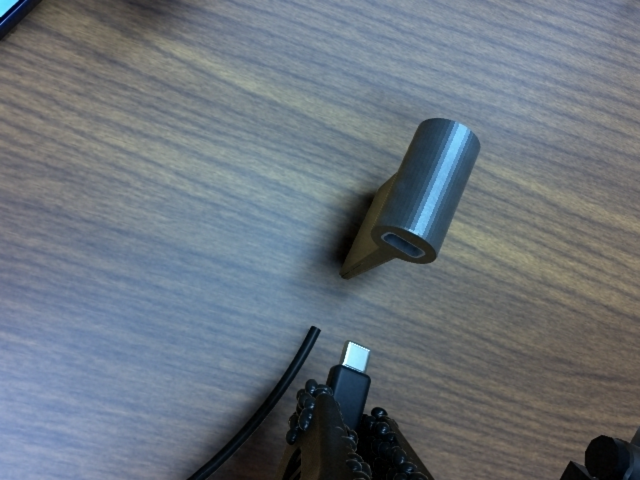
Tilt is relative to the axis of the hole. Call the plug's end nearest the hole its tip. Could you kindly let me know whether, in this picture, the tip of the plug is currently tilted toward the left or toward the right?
The tip is tilted toward the left.
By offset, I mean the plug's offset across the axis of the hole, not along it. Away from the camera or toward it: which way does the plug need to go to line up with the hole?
away
